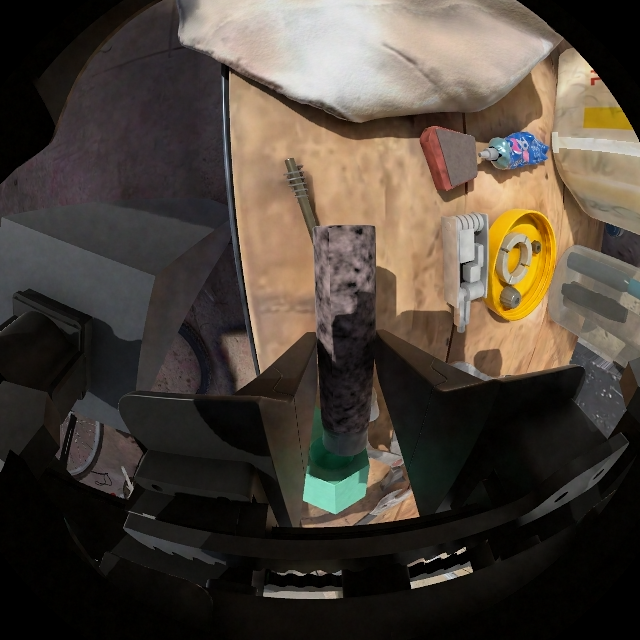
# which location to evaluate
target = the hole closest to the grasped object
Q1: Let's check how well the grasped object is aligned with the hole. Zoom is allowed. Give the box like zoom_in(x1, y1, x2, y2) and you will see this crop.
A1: zoom_in(190, 280, 470, 560)
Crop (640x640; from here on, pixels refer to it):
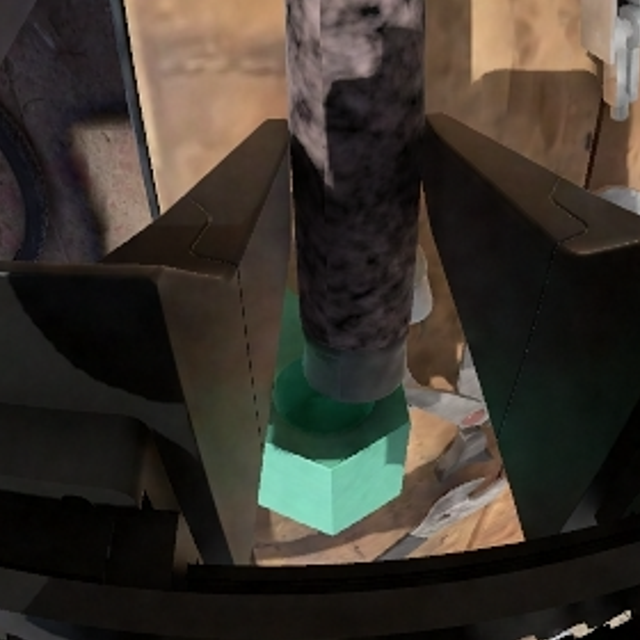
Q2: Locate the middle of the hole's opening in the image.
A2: (324, 392)
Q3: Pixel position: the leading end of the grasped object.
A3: (354, 370)
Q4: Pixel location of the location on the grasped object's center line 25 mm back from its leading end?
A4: (355, 278)
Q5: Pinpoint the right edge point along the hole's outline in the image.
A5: (376, 390)
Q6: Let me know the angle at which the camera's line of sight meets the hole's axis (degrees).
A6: 36
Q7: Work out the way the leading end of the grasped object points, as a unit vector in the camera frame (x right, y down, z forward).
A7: [0.04, 0.95, 0.30]
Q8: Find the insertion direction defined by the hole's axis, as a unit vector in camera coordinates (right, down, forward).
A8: [0.05, 0.90, 0.44]
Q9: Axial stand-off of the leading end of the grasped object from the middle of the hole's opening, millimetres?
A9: 8.3 mm
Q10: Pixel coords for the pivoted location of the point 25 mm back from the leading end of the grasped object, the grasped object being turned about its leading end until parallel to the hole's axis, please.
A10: (355, 290)
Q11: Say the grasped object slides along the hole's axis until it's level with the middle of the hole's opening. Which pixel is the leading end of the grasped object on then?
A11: (354, 391)
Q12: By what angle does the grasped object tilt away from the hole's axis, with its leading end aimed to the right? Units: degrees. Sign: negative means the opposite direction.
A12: 0
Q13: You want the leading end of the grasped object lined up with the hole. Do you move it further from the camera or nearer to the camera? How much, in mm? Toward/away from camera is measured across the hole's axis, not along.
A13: 0.1 mm further
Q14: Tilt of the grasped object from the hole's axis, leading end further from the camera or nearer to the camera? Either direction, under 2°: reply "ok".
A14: Nearer
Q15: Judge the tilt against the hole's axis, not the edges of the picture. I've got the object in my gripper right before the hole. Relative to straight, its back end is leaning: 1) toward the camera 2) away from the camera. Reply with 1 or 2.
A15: 2
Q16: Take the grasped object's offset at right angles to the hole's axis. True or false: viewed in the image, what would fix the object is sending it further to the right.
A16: False
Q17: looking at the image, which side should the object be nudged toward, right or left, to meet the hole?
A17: left
